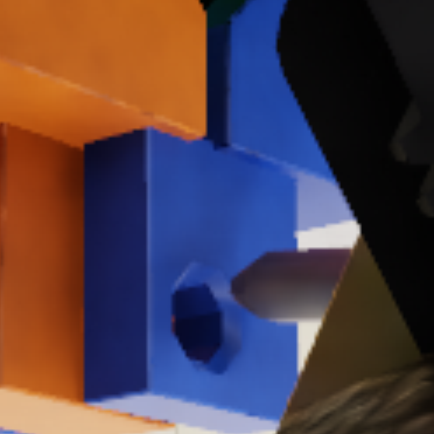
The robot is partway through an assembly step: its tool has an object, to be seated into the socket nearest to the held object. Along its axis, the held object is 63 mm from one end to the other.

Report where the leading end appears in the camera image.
[239, 288]
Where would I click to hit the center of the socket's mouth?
[206, 318]
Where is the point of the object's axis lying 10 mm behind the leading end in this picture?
[309, 285]
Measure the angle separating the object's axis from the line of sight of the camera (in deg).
37°
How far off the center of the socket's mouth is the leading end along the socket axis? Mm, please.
2.3 mm
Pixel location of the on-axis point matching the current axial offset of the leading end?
[227, 314]
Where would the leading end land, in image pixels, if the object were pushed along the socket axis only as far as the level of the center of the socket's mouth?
[219, 292]
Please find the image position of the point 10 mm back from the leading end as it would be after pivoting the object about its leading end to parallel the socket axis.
[329, 270]
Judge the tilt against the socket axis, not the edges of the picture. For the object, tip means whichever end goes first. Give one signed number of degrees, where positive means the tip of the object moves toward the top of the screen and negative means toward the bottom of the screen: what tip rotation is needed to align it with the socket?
-6
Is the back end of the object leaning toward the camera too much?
Yes
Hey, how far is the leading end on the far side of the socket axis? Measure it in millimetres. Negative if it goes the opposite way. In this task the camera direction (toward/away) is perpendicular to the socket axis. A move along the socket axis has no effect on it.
2.6
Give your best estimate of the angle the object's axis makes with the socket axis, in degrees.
17°
